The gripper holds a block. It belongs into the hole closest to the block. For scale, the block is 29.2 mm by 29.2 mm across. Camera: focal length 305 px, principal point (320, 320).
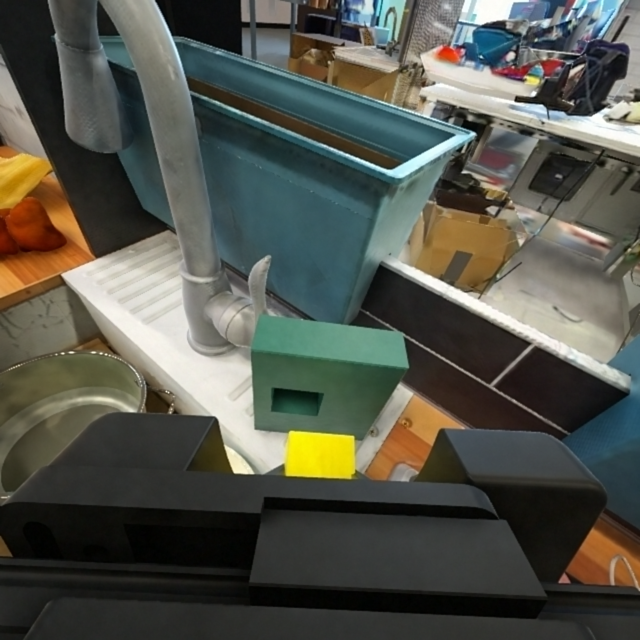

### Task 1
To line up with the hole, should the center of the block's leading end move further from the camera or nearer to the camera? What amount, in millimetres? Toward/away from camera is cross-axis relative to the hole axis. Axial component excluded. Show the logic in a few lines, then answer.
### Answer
Leading end at (317, 440), hole at (295, 402)
Gap along the axis ≈ 29.7 mm
Pushed straight in, it lands at (320, 386)
Its miss has a component of 18.0 px nearer to the camera
Scale that way ≈ 0.87 px/mm
Offset = 18.0 / 0.87 = 20.7 mm
Answer: 20.7 mm further
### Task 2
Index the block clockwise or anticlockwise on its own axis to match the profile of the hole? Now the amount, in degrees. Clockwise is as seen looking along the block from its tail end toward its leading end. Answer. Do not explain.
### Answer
1 degree anticlockwise
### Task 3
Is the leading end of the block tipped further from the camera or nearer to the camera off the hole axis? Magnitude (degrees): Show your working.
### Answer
If it were straight, the block would be seen about 69° from end-on
It's seen about 77° from end-on
Its tail end leans 77 - 69 = 8° further from the camera, so its leading end points nearer to the camera
Answer: 8 degrees nearer
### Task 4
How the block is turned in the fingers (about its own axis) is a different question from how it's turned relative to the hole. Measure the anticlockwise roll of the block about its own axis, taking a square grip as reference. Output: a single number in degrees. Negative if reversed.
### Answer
-7
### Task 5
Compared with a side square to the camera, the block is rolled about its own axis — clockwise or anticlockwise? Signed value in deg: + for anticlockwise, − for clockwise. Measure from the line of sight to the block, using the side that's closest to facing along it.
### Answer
-8
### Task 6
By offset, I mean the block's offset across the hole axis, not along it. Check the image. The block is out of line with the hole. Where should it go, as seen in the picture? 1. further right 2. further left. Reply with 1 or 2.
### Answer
2
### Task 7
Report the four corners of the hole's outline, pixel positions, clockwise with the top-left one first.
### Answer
(271, 387), (324, 393), (317, 416), (270, 411)
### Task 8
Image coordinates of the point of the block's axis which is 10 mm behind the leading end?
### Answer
(316, 463)
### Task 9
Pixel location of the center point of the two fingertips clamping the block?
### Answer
(314, 472)
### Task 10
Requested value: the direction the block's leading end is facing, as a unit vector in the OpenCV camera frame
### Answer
[0.04, -0.82, 0.57]
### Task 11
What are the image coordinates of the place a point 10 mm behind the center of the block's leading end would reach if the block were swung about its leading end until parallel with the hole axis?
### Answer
(316, 462)
